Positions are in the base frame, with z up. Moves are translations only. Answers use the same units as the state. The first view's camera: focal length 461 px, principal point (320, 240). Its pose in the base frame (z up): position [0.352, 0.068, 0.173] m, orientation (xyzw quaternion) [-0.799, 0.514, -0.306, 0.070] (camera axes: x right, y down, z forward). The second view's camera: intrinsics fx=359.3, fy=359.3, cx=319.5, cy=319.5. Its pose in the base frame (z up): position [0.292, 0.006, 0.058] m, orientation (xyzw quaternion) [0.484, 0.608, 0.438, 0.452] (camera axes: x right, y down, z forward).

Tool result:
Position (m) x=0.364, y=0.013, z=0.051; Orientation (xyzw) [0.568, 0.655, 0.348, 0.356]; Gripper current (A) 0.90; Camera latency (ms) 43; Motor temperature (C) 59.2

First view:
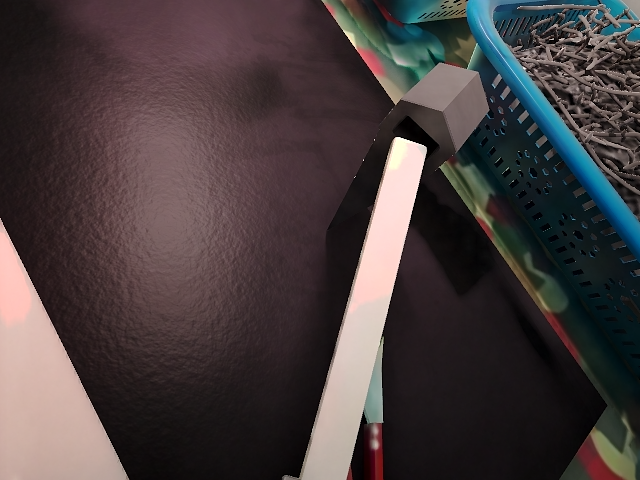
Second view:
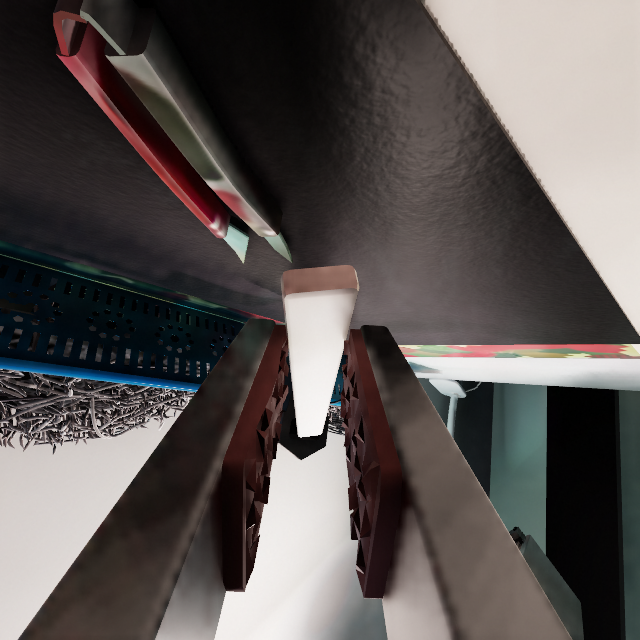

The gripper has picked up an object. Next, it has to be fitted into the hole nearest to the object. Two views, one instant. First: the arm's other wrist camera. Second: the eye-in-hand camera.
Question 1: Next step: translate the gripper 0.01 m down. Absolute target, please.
x=0.364, y=0.013, z=0.041
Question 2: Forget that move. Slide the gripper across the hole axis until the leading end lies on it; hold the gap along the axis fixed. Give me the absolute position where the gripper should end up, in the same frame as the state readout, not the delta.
x=0.364, y=0.013, z=0.051
